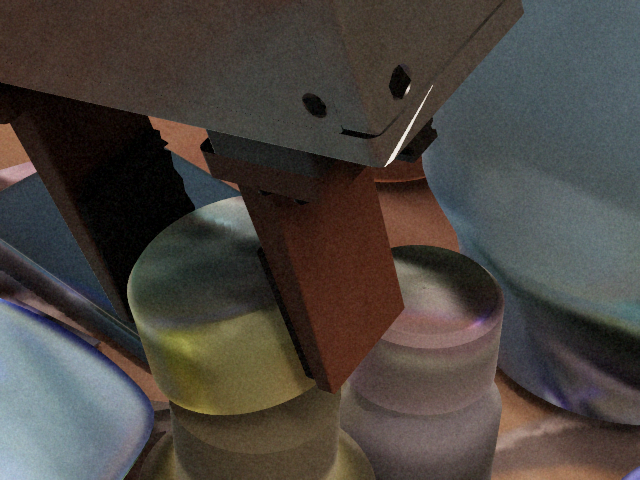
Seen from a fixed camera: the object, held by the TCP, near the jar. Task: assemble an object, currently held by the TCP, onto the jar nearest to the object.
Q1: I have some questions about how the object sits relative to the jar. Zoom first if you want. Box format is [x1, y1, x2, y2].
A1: [110, 160, 430, 480]
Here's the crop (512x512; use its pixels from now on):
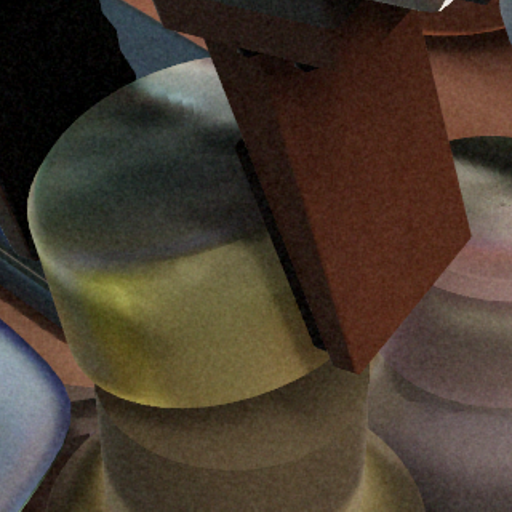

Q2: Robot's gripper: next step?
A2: Tilt the object's top 14° right and 2° toward the camera, pivoting on its lower end. Shift the object 8.5 mm toward the camera. Then slide it straight on.
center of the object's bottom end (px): [231, 282]
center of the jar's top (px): [232, 367]
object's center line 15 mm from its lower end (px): [203, 198]
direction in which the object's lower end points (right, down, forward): [0.22, 0.79, 0.58]
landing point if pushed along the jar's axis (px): [232, 324]
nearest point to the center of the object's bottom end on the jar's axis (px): [232, 324]
